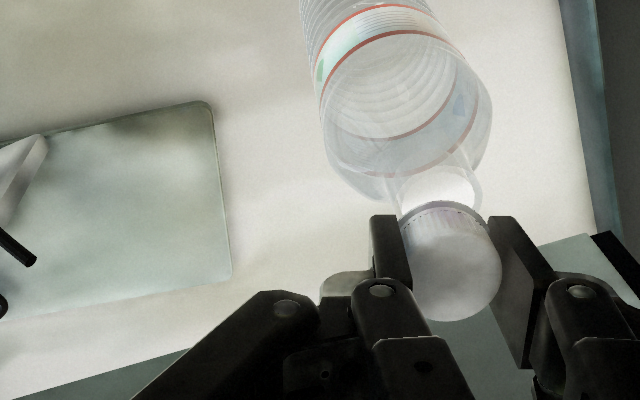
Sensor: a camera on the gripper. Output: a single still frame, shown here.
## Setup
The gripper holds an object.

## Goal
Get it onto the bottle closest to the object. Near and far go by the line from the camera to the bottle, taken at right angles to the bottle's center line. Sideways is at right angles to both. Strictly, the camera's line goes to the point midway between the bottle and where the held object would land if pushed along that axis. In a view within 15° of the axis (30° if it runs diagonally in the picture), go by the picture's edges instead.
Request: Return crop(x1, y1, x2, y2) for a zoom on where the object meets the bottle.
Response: crop(320, 120, 540, 340)
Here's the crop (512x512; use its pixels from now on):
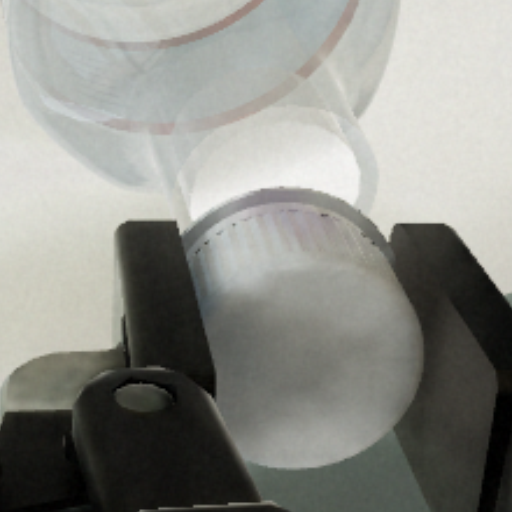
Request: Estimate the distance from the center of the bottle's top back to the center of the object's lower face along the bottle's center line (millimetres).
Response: 25.2 mm
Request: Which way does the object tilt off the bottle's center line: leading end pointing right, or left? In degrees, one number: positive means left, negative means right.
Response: -0.1
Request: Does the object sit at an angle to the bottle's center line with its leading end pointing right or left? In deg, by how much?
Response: Right, 0.1°
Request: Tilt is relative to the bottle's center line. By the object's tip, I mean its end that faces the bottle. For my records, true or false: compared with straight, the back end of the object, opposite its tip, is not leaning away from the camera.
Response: True
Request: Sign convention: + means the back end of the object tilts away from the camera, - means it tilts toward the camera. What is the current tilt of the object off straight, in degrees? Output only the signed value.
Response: -13.7
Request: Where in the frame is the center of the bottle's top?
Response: (275, 194)
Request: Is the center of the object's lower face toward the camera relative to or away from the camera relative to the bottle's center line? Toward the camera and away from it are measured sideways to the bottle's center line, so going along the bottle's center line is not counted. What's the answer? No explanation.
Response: Toward
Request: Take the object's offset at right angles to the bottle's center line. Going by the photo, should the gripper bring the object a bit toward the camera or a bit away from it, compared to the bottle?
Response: A bit away from the camera, 6.3 mm.
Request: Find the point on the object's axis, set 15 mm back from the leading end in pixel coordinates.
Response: (300, 362)
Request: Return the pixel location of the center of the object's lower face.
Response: (276, 296)
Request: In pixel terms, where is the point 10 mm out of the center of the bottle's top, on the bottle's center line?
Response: (294, 241)
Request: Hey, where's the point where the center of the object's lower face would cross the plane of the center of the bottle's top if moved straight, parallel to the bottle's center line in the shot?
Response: (227, 170)
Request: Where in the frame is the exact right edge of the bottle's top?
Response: (358, 162)
